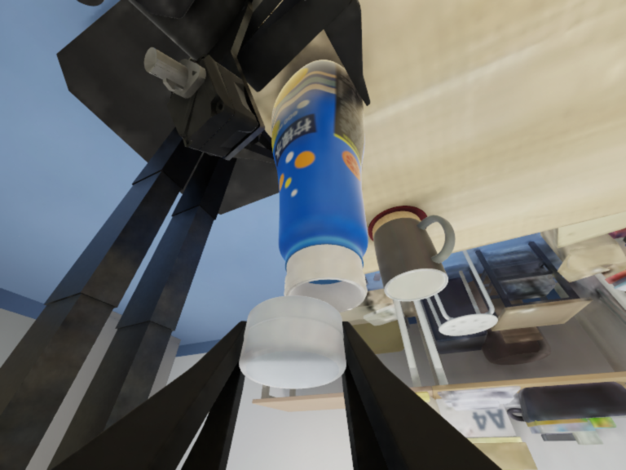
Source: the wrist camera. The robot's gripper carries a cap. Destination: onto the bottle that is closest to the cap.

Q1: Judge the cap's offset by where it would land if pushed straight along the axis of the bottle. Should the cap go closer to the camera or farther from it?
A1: Closer
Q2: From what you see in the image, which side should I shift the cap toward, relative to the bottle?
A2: The right
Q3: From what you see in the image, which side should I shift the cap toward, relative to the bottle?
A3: The right
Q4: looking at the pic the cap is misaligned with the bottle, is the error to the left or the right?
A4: to the left
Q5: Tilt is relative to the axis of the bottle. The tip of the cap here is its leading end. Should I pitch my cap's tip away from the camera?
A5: No.
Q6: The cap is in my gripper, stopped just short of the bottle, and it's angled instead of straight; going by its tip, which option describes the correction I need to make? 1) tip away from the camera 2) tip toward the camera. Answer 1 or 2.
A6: 2
